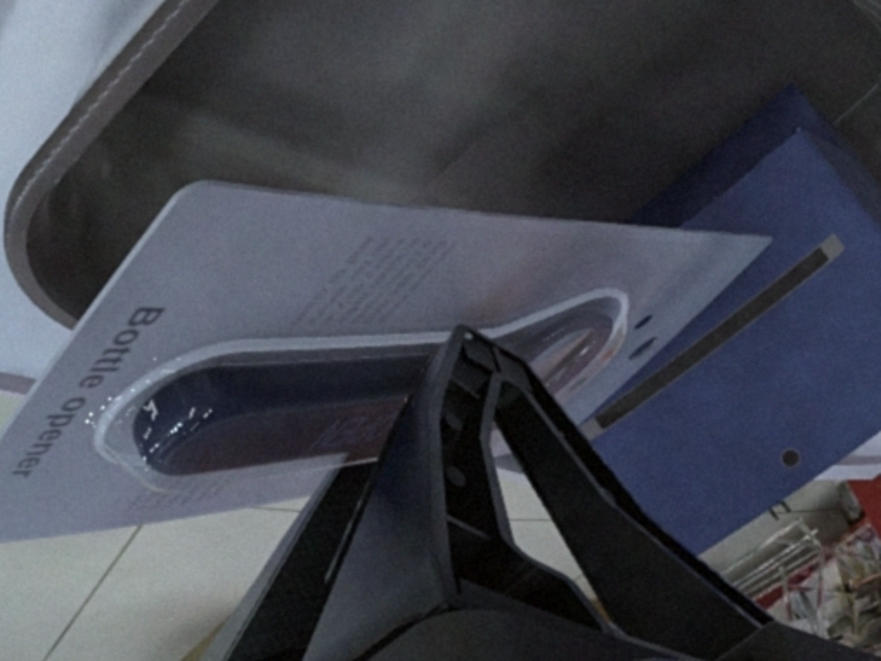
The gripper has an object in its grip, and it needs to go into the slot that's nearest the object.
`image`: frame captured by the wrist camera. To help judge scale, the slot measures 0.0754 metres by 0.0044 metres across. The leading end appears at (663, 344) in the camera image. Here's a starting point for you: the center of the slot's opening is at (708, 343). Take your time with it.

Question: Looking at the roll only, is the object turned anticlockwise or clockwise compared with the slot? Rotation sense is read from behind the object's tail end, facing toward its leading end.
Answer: anticlockwise
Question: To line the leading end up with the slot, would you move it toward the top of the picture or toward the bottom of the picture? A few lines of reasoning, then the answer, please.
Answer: Leading end at (663, 344), slot at (708, 343)
Gap along the axis ≈ 32.0 mm
Pushed straight in, it lands at (706, 336)
Its miss has a component of 7.7 px toward the top of the picture
Scale that way ≈ 3.86 px/mm
Offset = 7.7 / 3.86 = 2.0 mm
Answer: down
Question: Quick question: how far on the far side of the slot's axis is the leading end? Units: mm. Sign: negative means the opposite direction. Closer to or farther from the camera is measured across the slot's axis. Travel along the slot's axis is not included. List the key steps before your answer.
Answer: Leading end at (663, 344), slot at (708, 343)
Gap along the axis ≈ 32.0 mm
Pushed straight in, it lands at (706, 336)
Its miss has a component of 0.7 px further from the camera
Scale that way ≈ 3.74 px/mm
Offset = 0.7 / 3.74 = 0.2 mm
Answer: 0.2
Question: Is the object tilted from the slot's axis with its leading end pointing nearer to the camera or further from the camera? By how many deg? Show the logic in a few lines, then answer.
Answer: If it were straight, the object would be seen about 20° from end-on
It's seen about 25° from end-on
Its tail end leans 25 - 20 = 5° further from the camera, so its leading end points nearer to the camera
Answer: nearer, 5°
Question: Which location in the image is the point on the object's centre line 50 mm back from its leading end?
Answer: (553, 361)
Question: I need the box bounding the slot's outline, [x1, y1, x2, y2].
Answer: [593, 246, 830, 431]
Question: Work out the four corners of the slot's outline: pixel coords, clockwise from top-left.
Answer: (593, 417), (819, 246), (830, 260), (602, 431)
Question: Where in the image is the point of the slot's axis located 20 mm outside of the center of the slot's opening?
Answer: (683, 349)
